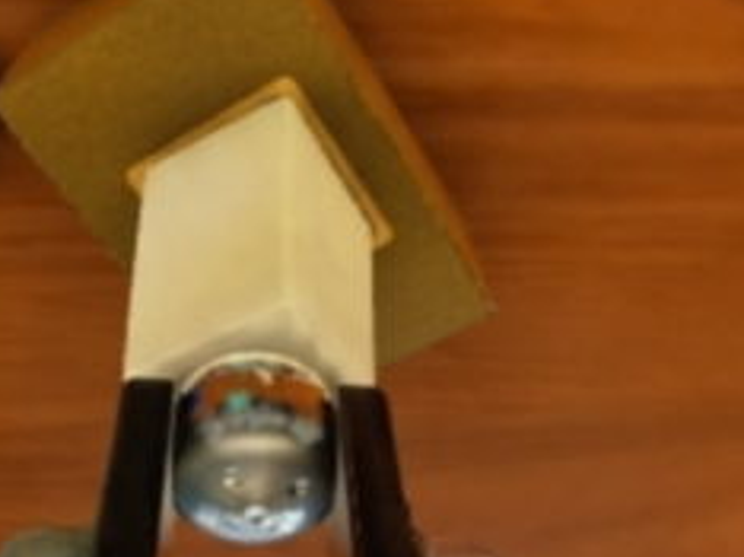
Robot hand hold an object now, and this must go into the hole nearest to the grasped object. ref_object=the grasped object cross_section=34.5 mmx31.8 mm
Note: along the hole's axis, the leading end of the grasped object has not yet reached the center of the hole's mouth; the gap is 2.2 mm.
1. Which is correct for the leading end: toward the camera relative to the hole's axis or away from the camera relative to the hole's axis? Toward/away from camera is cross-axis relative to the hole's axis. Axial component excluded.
Toward
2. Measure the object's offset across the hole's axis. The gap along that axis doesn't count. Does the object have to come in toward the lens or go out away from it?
out
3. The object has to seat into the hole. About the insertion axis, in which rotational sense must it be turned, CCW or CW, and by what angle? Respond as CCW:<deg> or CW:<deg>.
CCW:2
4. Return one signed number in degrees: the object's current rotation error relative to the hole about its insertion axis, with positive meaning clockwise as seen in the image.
2
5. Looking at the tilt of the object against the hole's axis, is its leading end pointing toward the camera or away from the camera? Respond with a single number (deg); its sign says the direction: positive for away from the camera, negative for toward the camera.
-4
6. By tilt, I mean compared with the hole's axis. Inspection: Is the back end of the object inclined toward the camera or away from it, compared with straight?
The back end is inclined 4° away from the camera.
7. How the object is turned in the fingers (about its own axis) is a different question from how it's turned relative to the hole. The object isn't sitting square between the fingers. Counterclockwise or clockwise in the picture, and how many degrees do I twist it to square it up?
Clockwise, 34°
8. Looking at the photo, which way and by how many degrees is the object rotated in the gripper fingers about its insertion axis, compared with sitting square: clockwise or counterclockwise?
counterclockwise, 34°
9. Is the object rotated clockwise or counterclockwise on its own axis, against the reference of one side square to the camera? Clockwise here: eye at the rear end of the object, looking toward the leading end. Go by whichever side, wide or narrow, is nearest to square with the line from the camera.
Counterclockwise
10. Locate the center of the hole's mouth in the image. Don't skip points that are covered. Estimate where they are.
[261, 205]
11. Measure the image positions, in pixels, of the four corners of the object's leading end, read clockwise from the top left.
[142, 167], [287, 90], [373, 228], [236, 293]
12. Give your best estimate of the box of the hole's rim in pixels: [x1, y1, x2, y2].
[139, 91, 379, 307]
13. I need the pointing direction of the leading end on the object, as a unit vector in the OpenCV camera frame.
[-0.02, -0.61, 0.79]
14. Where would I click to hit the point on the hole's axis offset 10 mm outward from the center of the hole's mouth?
[261, 230]
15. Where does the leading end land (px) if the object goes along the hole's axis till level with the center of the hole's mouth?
[260, 193]
